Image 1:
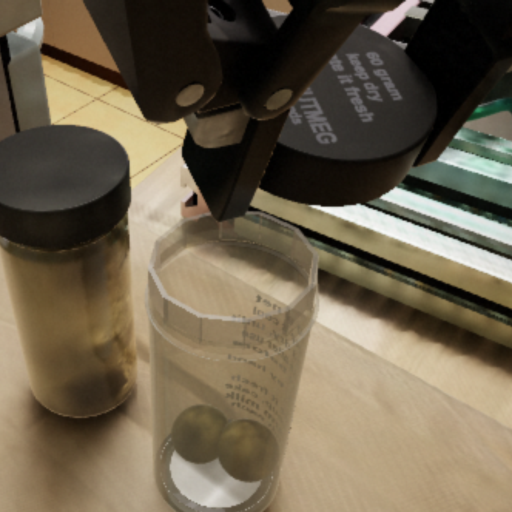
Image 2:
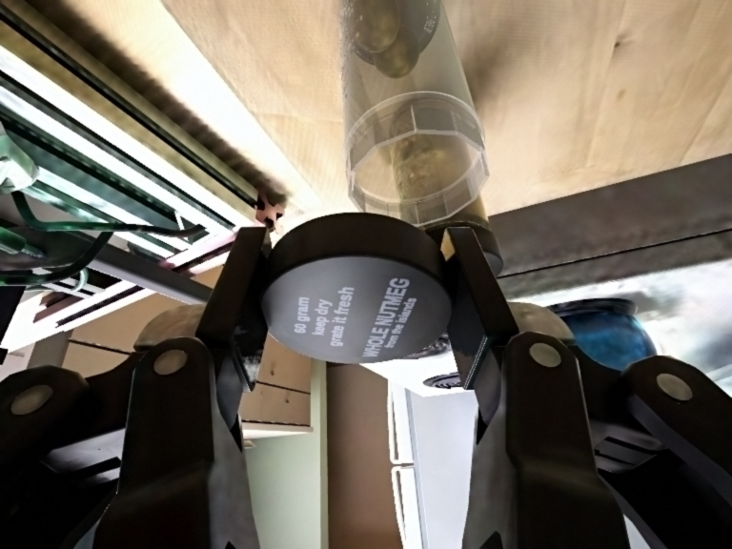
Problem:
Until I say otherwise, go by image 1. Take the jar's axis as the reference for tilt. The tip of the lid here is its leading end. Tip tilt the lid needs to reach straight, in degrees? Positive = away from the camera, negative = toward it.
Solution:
-9°
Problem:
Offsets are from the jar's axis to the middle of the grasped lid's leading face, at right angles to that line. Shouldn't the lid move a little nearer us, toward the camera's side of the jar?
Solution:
Yes
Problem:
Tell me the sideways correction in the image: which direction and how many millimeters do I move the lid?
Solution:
Left, 15.1 mm
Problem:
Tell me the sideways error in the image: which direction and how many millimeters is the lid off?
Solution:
Right, 15.1 mm
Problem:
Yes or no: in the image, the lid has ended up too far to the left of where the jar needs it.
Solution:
No
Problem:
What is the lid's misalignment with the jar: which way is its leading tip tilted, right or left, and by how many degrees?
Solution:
Left, 10 degrees
